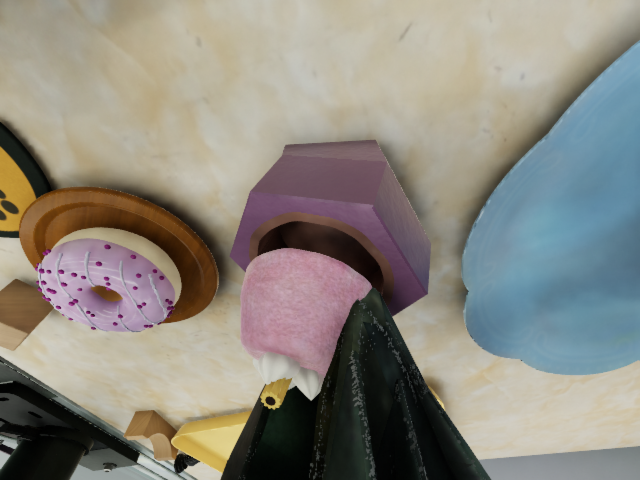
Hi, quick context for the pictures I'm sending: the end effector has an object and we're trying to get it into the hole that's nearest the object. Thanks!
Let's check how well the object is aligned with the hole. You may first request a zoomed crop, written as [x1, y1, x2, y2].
[160, 150, 450, 440]
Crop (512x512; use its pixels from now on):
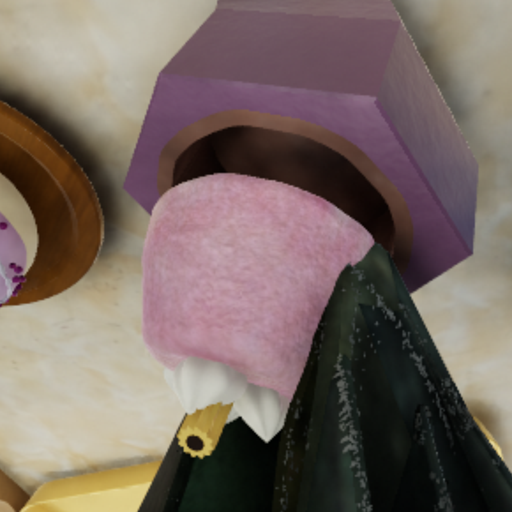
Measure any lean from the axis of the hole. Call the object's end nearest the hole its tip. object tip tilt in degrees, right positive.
-7
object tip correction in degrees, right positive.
7
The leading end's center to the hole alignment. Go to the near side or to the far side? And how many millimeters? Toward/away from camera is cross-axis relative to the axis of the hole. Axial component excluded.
Far side, 3.2 mm
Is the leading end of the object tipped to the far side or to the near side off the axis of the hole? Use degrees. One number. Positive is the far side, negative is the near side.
-8
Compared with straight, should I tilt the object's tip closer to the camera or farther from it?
Farther from the camera.
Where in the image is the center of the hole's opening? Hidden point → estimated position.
(278,219)
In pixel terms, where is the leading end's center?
(269,237)
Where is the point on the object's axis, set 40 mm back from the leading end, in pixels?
(217,416)
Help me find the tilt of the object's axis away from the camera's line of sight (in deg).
64°
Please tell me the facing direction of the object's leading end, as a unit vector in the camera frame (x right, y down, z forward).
[0.23, -0.78, 0.57]
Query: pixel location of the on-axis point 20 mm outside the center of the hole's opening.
(251,283)
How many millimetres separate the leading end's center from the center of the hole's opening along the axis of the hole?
8.7 mm
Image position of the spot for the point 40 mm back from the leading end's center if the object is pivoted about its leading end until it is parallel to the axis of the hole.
(198,401)
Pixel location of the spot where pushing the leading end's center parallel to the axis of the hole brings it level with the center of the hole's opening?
(280,211)
